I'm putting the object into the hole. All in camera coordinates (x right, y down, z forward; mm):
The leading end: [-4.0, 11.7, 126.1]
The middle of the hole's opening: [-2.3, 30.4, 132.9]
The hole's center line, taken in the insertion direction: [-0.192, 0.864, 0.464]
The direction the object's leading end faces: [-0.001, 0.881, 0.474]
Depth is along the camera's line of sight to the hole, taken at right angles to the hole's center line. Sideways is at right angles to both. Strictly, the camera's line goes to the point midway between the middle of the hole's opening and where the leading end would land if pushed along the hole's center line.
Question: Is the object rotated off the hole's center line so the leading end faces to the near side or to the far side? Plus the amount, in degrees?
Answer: 1° to the far side
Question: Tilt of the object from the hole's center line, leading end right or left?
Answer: Right
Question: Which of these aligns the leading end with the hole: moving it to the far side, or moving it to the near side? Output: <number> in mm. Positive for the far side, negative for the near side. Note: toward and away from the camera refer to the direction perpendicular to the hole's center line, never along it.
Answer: -2.1
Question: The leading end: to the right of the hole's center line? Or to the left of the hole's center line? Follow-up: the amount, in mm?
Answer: 5.7 mm left
